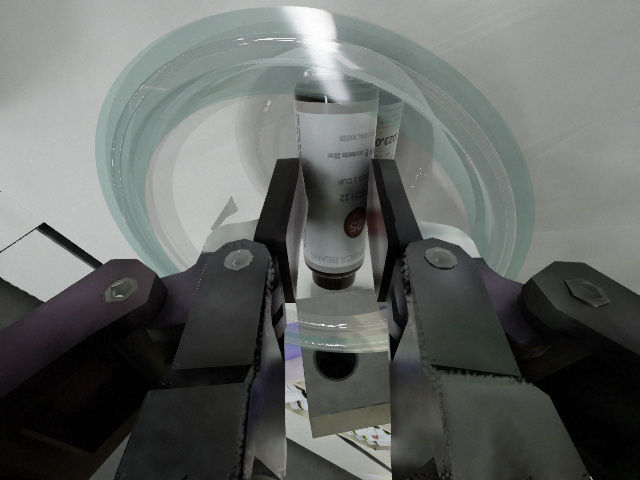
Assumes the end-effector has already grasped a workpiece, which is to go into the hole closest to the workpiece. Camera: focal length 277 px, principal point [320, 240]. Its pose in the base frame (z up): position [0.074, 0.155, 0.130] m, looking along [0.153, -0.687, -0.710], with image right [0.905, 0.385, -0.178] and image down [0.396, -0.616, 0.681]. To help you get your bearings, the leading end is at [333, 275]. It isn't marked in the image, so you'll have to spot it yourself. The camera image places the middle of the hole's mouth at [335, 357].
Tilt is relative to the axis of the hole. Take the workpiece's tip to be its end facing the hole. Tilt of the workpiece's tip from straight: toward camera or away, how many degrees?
Toward, 11°
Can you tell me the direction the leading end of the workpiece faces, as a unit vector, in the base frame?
[0.43, -0.88, 0.19]
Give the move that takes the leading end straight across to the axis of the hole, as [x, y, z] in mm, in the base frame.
[2.0, 0.9, -0.4]
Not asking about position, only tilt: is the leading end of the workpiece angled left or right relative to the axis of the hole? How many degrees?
Right, 1 deg
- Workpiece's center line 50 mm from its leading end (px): [335, 153]
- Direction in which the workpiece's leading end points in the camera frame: [0.02, 0.84, 0.54]
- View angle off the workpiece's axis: 50 deg
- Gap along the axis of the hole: 79 mm
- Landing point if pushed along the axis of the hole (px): [332, 357]
